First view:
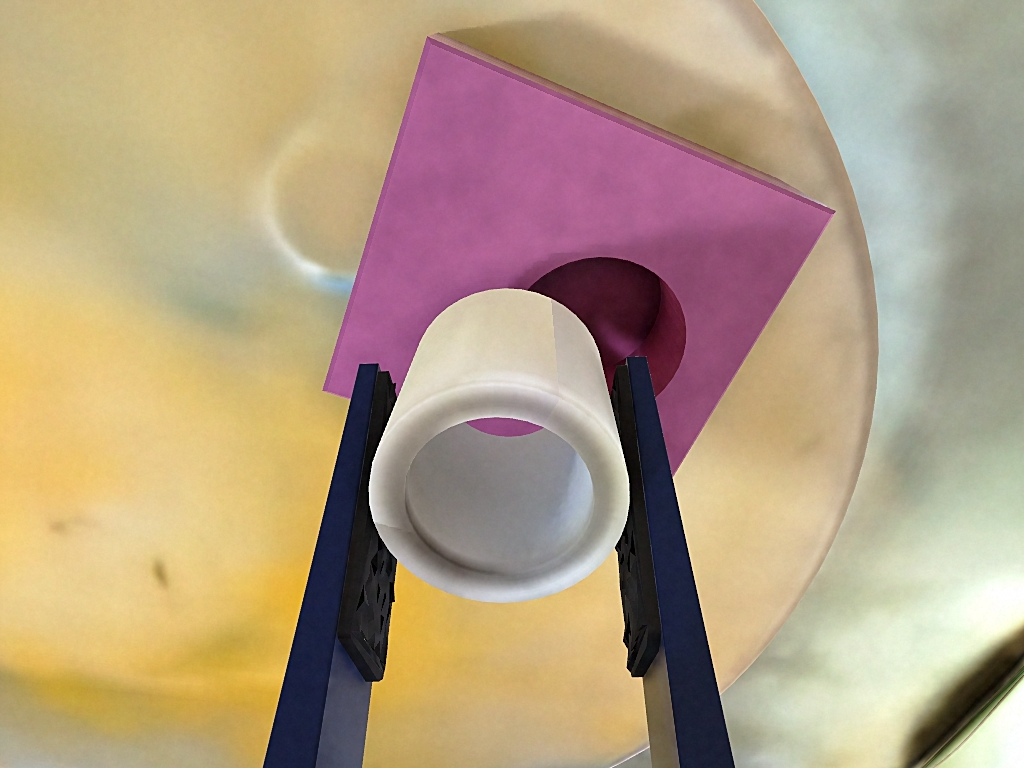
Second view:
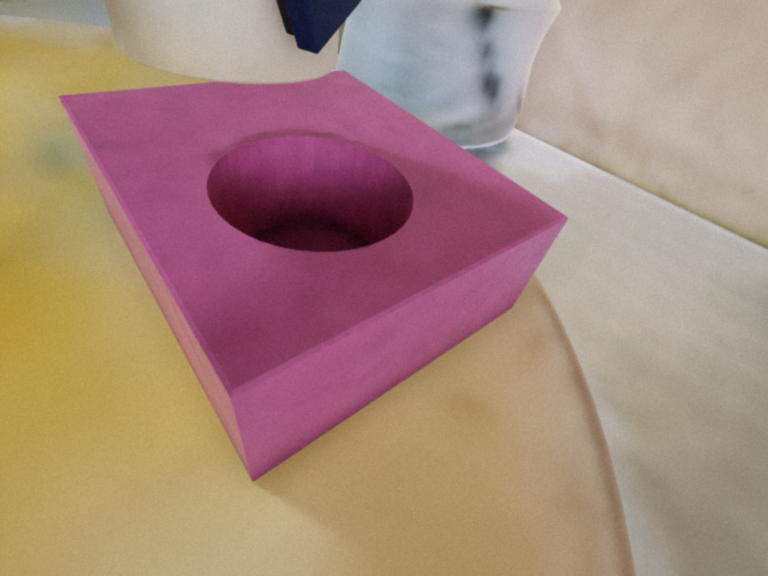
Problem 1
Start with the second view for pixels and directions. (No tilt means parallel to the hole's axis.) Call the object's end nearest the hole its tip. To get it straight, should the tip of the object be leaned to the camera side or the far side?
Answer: Lean it 4.3° to the far side.
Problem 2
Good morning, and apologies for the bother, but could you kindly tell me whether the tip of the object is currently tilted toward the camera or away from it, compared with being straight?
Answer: Toward
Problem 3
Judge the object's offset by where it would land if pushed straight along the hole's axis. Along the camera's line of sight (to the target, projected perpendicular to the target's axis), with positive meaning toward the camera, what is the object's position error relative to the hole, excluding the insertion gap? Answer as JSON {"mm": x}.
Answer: {"mm": -16.3}
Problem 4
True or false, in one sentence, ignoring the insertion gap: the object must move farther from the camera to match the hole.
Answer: False, it must not move farther from the camera.
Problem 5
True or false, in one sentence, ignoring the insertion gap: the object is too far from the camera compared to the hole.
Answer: True, it is too far from the camera.
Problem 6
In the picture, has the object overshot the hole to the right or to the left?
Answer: It has overshot to the left.
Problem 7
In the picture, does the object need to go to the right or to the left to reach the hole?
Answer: It needs to go to the right.
